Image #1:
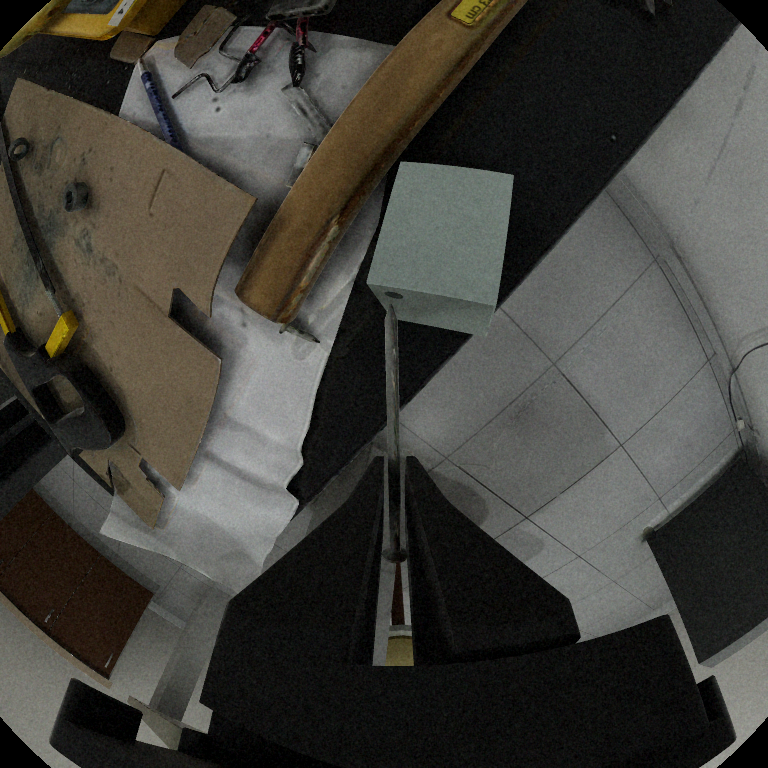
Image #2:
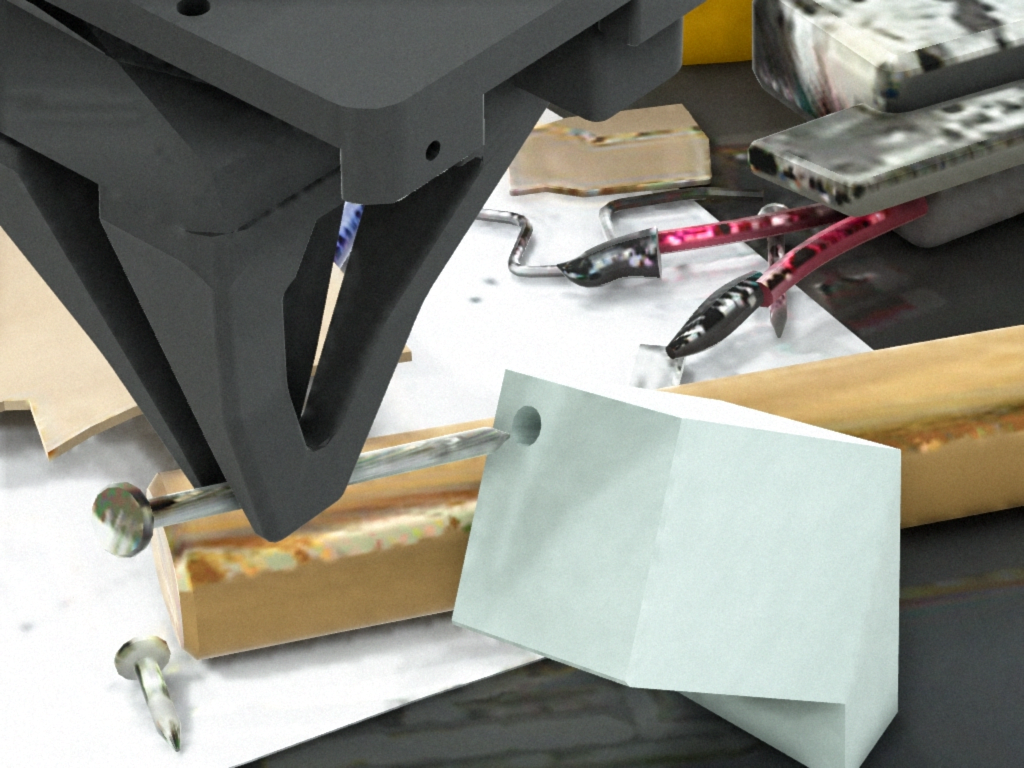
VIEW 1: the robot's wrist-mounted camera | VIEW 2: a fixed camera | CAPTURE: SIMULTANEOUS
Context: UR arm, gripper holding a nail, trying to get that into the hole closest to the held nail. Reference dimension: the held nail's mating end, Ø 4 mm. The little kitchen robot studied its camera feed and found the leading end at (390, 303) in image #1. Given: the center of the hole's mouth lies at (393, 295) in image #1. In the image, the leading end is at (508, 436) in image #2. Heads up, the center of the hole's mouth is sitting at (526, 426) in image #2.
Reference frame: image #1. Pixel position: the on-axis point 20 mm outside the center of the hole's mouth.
(378, 357)

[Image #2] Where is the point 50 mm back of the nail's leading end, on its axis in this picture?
(297, 481)

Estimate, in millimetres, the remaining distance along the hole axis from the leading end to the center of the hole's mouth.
2.4 mm

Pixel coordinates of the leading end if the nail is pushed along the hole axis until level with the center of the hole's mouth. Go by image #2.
(519, 437)

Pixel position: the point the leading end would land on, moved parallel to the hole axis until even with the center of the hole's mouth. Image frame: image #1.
(392, 296)

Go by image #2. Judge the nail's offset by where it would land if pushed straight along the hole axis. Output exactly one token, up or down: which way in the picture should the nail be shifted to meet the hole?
up

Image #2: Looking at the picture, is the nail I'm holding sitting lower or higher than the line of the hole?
lower

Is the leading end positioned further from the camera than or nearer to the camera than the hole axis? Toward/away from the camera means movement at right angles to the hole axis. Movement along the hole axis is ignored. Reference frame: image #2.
Further

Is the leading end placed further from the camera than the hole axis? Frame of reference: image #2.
Yes

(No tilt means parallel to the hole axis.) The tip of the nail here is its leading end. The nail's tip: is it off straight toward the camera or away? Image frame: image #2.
Away, by 11.7°.

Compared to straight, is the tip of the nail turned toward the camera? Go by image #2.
No

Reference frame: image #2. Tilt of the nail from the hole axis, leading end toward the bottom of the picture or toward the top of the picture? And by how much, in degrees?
Up, 11.7°
